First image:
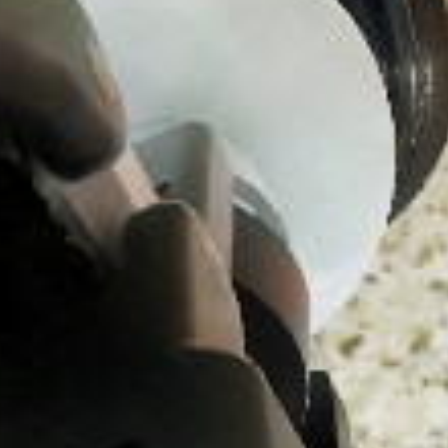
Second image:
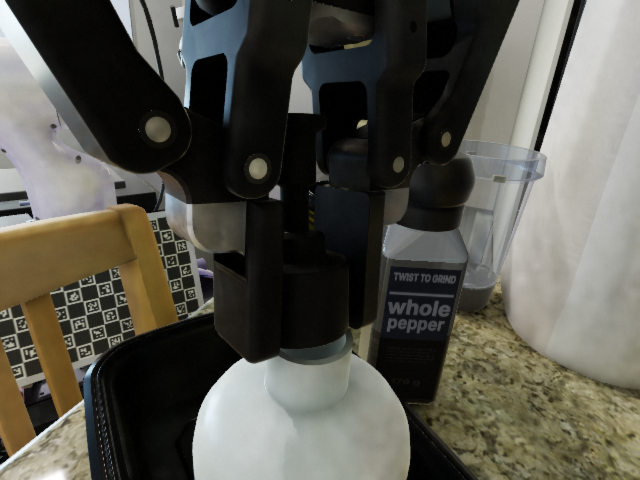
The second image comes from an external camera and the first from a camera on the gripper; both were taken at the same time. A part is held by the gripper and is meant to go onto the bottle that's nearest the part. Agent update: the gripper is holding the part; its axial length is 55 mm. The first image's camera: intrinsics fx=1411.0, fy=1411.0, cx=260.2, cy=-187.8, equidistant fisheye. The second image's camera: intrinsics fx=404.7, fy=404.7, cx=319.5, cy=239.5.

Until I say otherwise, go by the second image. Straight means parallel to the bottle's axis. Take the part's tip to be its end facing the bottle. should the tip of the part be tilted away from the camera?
yes
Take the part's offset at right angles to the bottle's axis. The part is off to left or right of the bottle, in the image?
Left
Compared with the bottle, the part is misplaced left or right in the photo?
Left
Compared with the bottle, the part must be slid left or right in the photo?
Right
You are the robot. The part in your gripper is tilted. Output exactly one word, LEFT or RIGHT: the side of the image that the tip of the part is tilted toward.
RIGHT
